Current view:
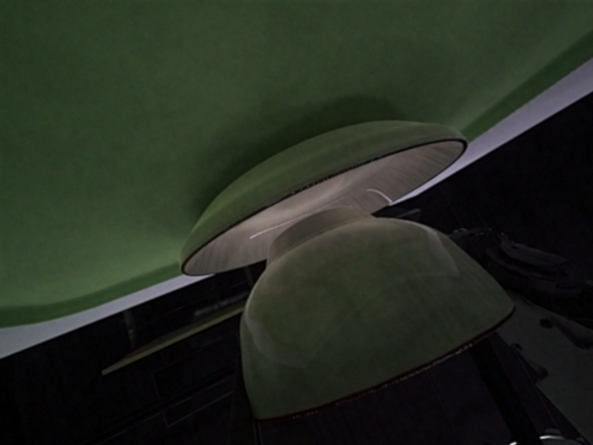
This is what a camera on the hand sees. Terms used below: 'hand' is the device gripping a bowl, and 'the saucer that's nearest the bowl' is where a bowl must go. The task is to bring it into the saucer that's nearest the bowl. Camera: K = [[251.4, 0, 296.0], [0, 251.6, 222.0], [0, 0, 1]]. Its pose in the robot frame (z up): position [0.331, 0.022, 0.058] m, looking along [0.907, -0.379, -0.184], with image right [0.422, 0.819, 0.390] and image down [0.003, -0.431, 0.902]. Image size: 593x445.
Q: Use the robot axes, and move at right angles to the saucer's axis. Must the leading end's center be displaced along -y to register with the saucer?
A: yes
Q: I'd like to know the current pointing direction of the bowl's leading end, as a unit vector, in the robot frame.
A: [0.23, -0.09, -0.97]
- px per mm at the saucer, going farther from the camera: 0.2
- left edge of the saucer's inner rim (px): (206, 274)
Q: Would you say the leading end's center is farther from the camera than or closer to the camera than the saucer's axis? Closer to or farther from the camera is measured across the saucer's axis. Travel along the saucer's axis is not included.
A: closer
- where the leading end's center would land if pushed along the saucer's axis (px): (310, 222)
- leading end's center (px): (316, 234)
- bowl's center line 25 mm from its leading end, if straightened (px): (334, 276)
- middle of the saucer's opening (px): (322, 223)
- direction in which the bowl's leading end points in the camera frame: [-0.36, -0.83, 0.42]
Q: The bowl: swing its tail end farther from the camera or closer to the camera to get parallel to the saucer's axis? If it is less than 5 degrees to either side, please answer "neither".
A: farther
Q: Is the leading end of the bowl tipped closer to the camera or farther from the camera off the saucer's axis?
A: farther
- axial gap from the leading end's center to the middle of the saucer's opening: 8.1 mm
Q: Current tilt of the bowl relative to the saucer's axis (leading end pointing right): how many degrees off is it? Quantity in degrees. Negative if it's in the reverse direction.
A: -0.9
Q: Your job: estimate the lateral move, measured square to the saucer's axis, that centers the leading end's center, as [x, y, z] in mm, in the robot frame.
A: [25.5, -1.7, 0.0]
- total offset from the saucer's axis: 25.6 mm
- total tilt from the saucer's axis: 14.2 degrees
